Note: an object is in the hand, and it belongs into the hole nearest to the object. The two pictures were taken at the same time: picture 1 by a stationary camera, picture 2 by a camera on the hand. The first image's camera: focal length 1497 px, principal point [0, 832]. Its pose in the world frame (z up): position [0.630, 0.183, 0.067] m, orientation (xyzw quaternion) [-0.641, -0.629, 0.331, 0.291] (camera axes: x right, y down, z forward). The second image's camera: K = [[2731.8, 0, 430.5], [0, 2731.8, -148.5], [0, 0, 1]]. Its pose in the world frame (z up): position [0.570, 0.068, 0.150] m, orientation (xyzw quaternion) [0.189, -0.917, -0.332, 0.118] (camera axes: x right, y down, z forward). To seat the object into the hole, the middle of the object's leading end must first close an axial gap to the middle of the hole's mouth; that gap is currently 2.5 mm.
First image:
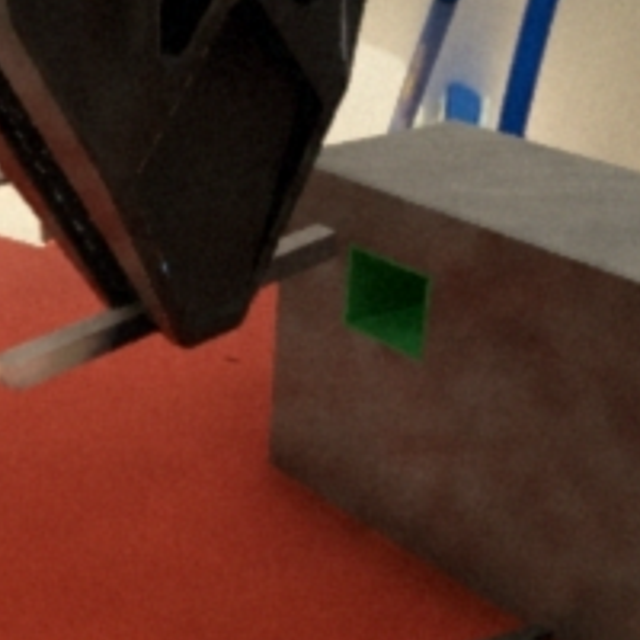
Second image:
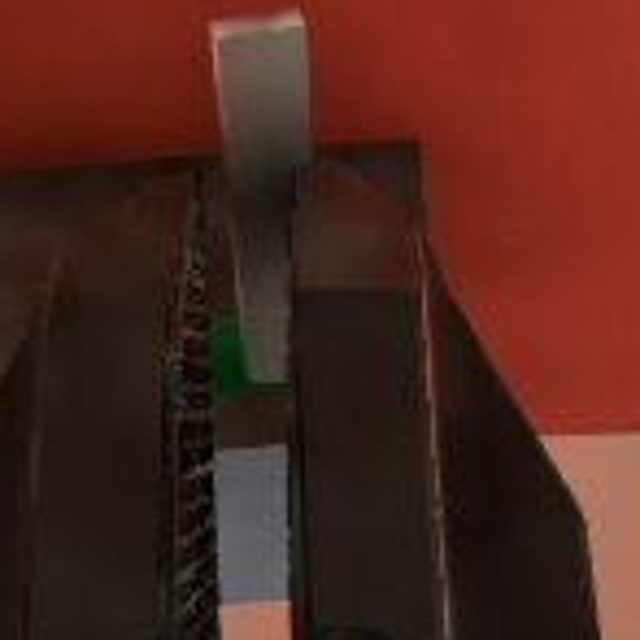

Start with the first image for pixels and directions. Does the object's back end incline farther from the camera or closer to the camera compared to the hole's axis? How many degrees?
4 degrees farther
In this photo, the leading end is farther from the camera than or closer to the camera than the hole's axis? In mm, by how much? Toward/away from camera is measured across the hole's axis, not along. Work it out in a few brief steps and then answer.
The first image: leading end at [335, 236], hole at [385, 301]
The second image: leading end at [287, 381], hole at [229, 355]
Let g be the gap along the axis, d the offset away from the first image's camera, and s the offset downward in the first image
s ≈ -5.9 mm
In the first image it looks 3.1 mm out along the axis: 0.8 g + 0.6 d + 0.02 s = 3.1
In the second image it looks 3.9 mm across the axis (right is positive): 0.95 d - 0.33 s = 3.9
Solving: g = 2.5 mm, d = 2.1 mm
So: 2.1 mm farther
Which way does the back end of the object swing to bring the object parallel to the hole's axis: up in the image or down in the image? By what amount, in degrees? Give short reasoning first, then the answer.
Leading end at [335, 236]
20 mm back along its center line: [123, 323]
If it were straight, that would be at [121, 283]
The difference has a component of 39.4 px down in the image
At about 13.42 px/mm, that's 39.4 / 13.42 = 2.9 mm
Its back end leans asin(2.9 / 20) = 8° that way, so its leading end points up in the image
So: 8 degrees up
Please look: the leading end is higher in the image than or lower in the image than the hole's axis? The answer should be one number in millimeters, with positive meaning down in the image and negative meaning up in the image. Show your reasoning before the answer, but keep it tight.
Leading end at [335, 236], hole at [385, 301]
Gap along the axis ≈ 2.5 mm
Pushed straight in, it lands at [360, 230]
Its miss has a component of 75.3 px up in the image
Scale that way ≈ 12.78 px/mm
Offset = 75.3 / 12.78 = 5.9 mm
So: -5.9
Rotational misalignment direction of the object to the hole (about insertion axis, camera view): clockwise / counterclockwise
counterclockwise
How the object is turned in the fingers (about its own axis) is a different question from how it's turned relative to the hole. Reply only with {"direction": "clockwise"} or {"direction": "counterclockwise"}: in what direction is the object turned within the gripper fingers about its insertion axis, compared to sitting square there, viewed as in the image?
{"direction": "counterclockwise"}
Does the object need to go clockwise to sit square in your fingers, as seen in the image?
Yes
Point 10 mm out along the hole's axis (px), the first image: [283, 326]
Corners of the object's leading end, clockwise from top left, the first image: [317, 223], [348, 224], [353, 248], [321, 247]
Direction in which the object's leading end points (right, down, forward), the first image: [0.88, -0.42, 0.20]
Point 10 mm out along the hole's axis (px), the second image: [219, 265]
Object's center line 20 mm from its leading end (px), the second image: [273, 156]
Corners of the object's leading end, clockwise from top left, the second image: [252, 380], [315, 365], [322, 382], [259, 397]
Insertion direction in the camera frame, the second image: [0.02, 0.75, 0.66]
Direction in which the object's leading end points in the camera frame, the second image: [0.02, 0.85, 0.52]
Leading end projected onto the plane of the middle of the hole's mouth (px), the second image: [289, 403]
